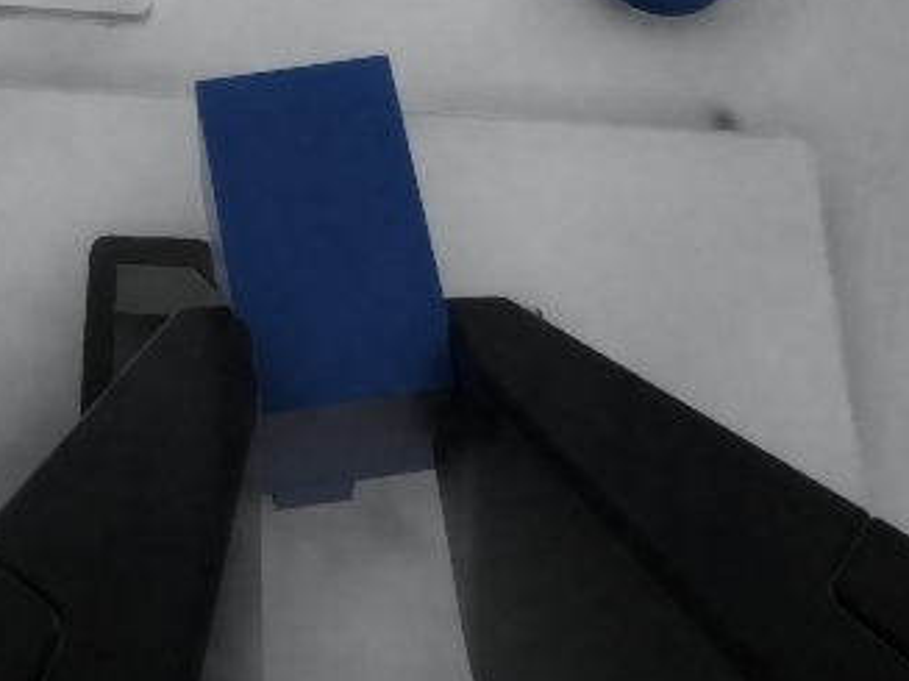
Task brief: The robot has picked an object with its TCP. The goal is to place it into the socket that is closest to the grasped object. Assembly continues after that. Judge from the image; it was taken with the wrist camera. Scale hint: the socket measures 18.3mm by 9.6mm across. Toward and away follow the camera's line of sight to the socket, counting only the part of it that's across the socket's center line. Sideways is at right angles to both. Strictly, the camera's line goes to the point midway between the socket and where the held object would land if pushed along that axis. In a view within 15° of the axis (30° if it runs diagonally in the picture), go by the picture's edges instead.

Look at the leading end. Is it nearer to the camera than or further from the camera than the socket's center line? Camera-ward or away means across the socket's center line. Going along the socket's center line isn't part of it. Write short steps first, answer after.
Leading end at (309, 379), socket at (174, 374)
Gap along the axis ≈ 13.3 mm
Pushed straight in, it lands at (282, 434)
Its miss has a component of 15.0 px nearer to the camera
Scale that way ≈ 12.33 px/mm
Offset = 15.0 / 12.33 = 1.2 mm
So: nearer
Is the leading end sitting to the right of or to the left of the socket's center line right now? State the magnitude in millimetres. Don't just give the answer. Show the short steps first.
Leading end at (309, 379), socket at (174, 374)
Gap along the axis ≈ 13.3 mm
Pushed straight in, it lands at (282, 434)
Its miss has a component of 122.1 px to the right
Scale that way ≈ 12.96 px/mm
Offset = 122.1 / 12.96 = 9.4 mm
So: right, 9.4 mm
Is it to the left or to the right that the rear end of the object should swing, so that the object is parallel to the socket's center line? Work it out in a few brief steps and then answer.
Leading end at (309, 379)
20 mm back along its center line: (319, 273)
If it were straight, that would be at (361, 274)
The difference has a component of 39.0 px to the left
At about 16.45 px/mm, that's 39.0 / 16.45 = 2.4 mm
Its rear end leans asin(2.4 / 20) = 7° that way, so its leading end points to the right
So: right
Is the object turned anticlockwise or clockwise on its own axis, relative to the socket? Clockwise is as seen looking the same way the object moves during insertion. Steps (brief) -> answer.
Across its leading end, its midline runs from (254, 386) to (364, 371)
Matched to the socket, that would run from (253, 379) to (365, 378)
So it's rolled about 8° anticlockwise
So: anticlockwise
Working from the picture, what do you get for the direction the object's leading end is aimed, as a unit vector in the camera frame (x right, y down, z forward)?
[0.04, 0.47, 0.88]
